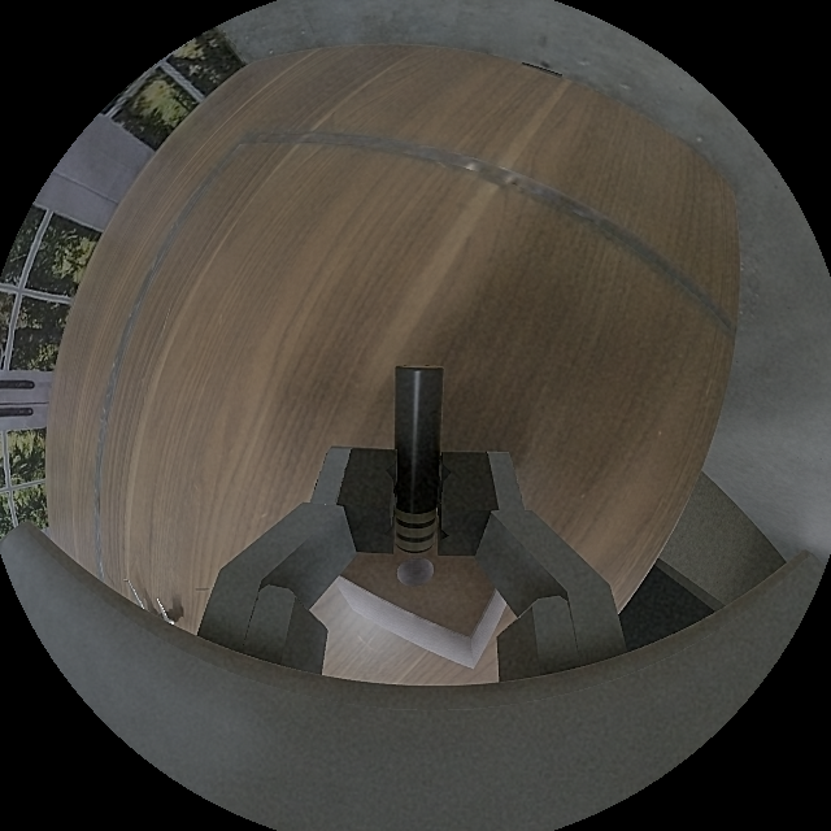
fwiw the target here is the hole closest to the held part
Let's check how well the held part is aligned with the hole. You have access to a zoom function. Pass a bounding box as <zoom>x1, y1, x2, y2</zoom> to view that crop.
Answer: <zoom>300, 360, 580, 640</zoom>
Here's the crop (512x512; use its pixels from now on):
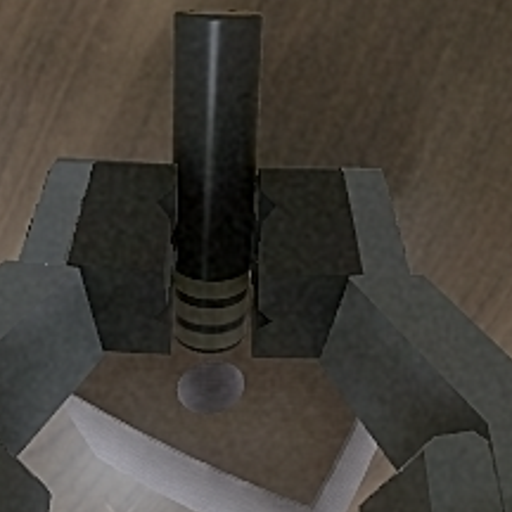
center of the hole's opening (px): [210, 386]
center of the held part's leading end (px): [208, 337]
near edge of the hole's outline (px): [218, 412]
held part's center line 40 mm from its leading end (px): [217, 50]
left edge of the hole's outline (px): [177, 394]
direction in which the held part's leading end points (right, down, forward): [-0.03, 0.97, 0.24]
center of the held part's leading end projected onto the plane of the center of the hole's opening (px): [225, 397]
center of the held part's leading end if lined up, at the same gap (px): [192, 326]
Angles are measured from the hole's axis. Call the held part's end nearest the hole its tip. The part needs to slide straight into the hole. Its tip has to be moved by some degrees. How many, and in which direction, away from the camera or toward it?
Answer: 8.9 degrees, away from the camera.
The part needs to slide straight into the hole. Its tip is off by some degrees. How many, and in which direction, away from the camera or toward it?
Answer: 8.9 degrees, toward the camera.
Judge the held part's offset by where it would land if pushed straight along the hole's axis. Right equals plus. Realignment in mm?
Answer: -1.8 mm
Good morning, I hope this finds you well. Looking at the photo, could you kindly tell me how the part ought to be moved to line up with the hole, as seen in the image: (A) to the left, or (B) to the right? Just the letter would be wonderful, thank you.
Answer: A
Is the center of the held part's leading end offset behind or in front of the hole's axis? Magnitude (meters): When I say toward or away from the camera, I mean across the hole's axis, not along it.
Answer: in front, 0.0029 m
